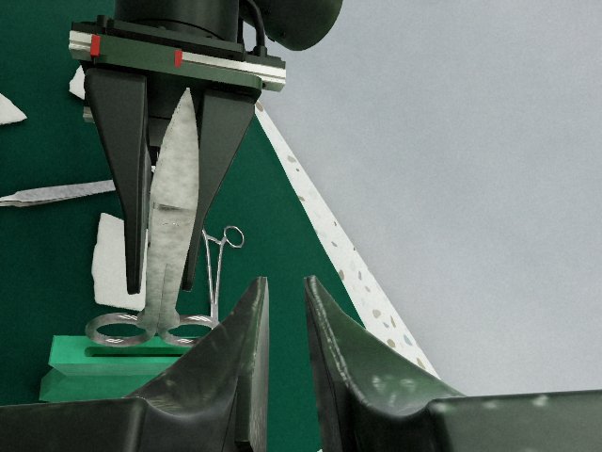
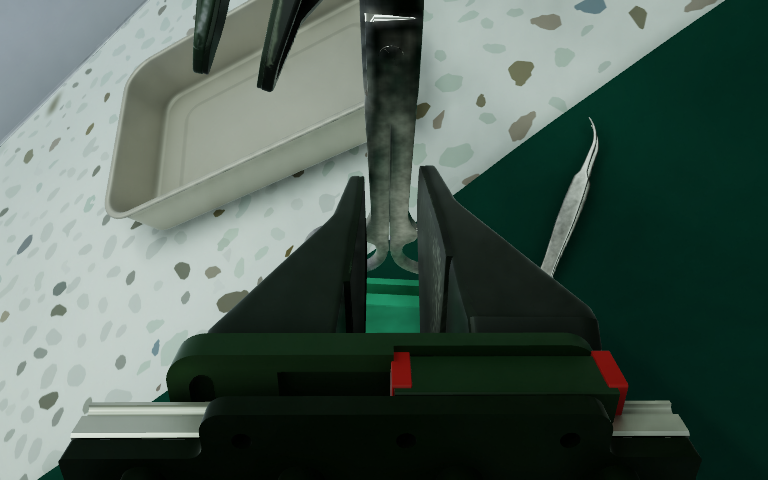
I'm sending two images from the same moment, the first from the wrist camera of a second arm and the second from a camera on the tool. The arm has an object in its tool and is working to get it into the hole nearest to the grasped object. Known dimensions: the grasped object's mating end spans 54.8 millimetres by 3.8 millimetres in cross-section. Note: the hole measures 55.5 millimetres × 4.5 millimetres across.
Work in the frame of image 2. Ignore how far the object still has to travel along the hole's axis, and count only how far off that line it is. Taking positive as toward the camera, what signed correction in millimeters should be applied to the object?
-1.7 mm
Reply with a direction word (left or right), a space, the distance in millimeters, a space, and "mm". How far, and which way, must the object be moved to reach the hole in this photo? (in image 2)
right 2.4 mm
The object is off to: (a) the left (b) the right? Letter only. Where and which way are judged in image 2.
a
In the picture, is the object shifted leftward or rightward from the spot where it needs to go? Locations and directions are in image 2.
It's shifted leftward.
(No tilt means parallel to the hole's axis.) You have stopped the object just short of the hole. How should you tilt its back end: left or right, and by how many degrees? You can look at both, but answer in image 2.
Right, 2°
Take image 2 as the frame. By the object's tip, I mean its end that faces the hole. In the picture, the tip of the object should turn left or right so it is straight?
left
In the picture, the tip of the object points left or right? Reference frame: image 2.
right
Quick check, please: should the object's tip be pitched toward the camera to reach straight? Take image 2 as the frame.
Yes
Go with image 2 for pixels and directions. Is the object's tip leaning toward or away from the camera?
It's leaning away from the camera.
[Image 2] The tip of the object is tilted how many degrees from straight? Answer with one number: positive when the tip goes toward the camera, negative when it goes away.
-11°
